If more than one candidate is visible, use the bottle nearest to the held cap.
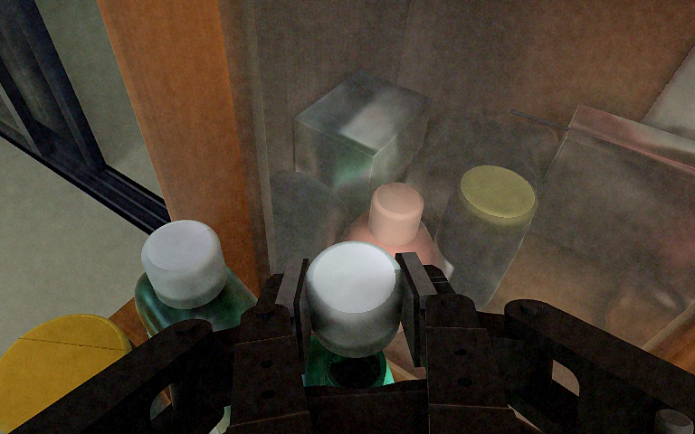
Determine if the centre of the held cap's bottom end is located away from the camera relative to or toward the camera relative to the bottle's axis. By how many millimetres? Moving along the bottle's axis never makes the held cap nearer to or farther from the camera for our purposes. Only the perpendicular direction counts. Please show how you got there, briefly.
Leading end at [355, 314], bottle at [355, 364]
Gap along the axis ≈ 12.5 mm
Pushed straight on, it lands at [352, 332]
Its miss has a component of 31.1 px away from the camera
Scale that way ≈ 2.62 px/mm
Offset = 31.1 / 2.62 = 11.9 mm
Final answer: Away, 11.9 mm

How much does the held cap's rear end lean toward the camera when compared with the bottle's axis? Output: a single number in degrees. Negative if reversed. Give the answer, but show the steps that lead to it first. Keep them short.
Leading end at [355, 314]
20 mm back along its center line: [354, 283]
If it were straight, that would be at [360, 281]
The difference has a component of 2.1 px toward the camera
At about 2.68 px/mm, that's 2.1 / 2.68 = 0.8 mm
Its rear end leans asin(0.8 / 20) = 2° that way, so its leading end points away from the camera
Final answer: 2

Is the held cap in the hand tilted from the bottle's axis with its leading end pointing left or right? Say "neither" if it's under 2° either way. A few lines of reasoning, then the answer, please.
Leading end at [355, 314]
20 mm back along its center line: [354, 283]
If it were straight, that would be at [360, 281]
The difference has a component of 5.2 px left
At about 3.22 px/mm, that's 5.2 / 3.22 = 1.6 mm
Its rear end leans asin(1.6 / 20) = 5° that way, so its leading end points right
Final answer: Right

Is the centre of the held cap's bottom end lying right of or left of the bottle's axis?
Left
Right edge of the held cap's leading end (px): [400, 320]
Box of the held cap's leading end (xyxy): [310, 276, 400, 357]
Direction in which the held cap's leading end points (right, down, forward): [0.03, 0.65, 0.76]
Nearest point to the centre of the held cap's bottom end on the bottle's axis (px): [357, 347]
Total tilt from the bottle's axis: 5°
